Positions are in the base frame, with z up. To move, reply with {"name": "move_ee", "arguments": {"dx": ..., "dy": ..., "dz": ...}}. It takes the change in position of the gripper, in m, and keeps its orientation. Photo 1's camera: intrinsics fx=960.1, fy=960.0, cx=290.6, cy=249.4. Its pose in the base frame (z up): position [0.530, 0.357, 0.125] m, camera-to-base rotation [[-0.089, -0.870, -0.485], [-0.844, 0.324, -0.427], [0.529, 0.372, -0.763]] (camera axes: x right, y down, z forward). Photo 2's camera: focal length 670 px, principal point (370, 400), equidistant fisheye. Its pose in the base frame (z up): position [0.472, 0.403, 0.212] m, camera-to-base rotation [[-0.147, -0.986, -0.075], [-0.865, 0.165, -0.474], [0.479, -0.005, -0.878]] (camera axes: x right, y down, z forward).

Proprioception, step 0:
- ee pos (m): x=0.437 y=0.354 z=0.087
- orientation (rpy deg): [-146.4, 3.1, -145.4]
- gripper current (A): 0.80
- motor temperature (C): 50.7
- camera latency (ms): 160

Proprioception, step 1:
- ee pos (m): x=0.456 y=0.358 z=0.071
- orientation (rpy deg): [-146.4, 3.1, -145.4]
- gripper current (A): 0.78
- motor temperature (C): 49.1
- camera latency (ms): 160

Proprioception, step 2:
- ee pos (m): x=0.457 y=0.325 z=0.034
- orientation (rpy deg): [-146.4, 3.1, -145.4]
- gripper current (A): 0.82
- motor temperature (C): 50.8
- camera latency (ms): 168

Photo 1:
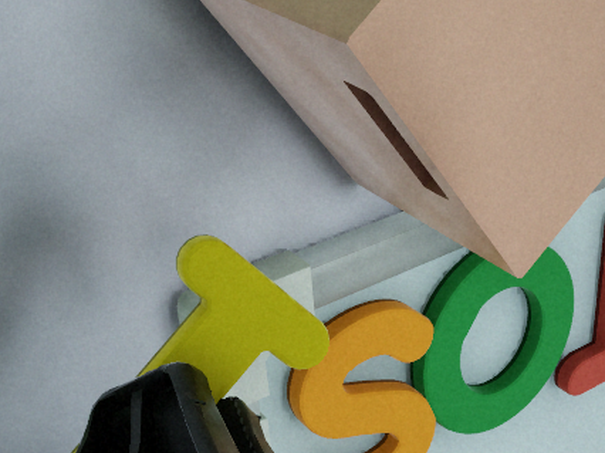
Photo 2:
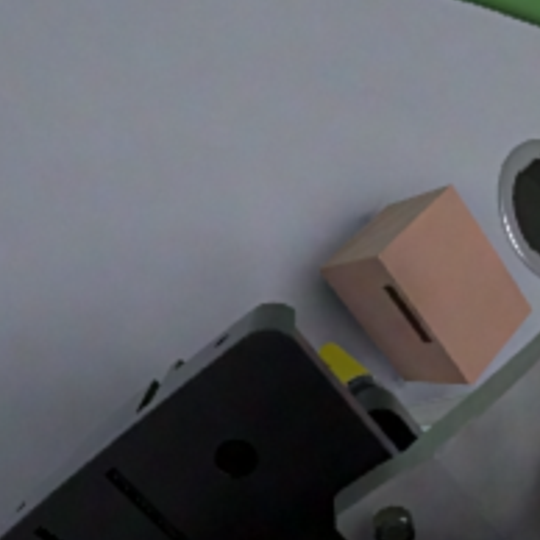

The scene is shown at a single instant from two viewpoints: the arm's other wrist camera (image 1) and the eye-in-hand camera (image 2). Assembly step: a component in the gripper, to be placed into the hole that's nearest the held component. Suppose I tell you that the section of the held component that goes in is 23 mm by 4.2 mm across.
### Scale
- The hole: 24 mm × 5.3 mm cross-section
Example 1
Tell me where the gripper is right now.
x=0.457 y=0.325 z=0.034
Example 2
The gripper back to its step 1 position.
{"name": "move_ee", "arguments": {"dx": -0.001, "dy": 0.033, "dz": 0.037}}
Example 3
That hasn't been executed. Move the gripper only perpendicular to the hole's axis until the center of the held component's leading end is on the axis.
{"name": "move_ee", "arguments": {"dx": -0.001, "dy": 0.000, "dz": 0.001}}
